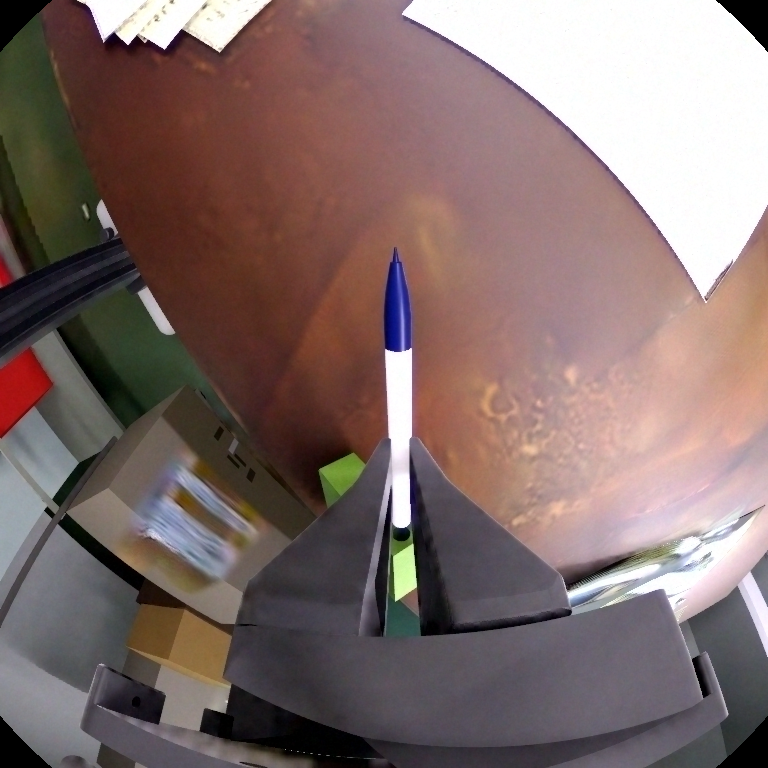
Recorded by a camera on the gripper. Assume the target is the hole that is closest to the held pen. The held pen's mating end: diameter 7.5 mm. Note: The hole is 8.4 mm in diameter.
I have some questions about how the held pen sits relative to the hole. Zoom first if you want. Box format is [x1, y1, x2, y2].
[340, 470, 450, 580]
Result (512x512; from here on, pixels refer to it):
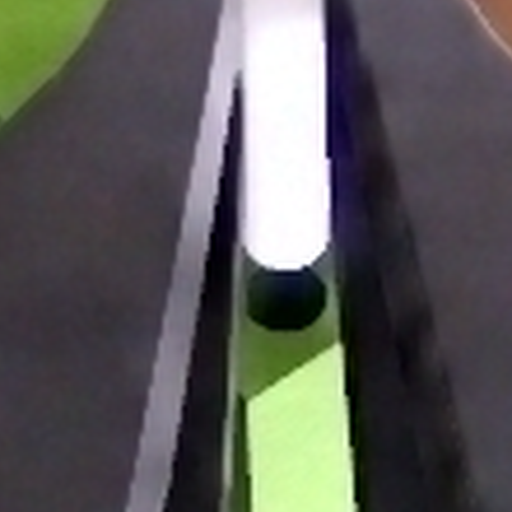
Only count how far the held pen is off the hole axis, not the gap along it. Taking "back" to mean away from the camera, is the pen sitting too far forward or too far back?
too far forward
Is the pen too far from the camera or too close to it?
Too close to the camera, by 3 mm.
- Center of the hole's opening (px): [285, 297]
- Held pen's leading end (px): [285, 235]
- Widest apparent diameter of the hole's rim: 86 px
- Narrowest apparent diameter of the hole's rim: 70 px
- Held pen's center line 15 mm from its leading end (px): [284, 130]
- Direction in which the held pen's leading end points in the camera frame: [0.04, 0.86, 0.51]
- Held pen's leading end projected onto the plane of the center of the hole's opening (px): [286, 322]
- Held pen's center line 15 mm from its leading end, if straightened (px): [284, 133]
